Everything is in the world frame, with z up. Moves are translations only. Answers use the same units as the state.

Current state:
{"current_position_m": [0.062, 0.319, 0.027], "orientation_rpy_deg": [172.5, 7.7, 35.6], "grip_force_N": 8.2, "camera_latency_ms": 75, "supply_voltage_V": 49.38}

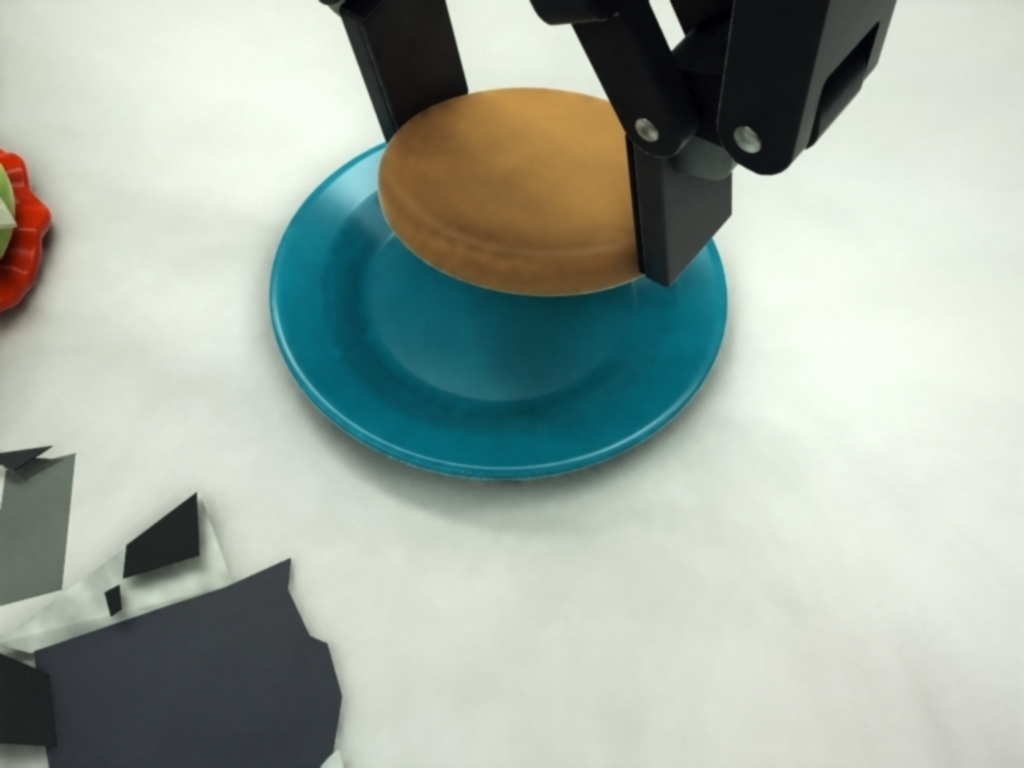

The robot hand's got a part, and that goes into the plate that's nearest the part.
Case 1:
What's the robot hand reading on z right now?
0.027

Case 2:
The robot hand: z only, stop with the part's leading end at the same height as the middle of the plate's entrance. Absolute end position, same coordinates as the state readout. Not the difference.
[0.062, 0.319, 0.010]

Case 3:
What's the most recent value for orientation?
[172.5, 7.7, 35.6]

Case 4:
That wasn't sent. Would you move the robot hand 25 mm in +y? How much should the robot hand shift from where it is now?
[0.000, 0.025, 0.000]
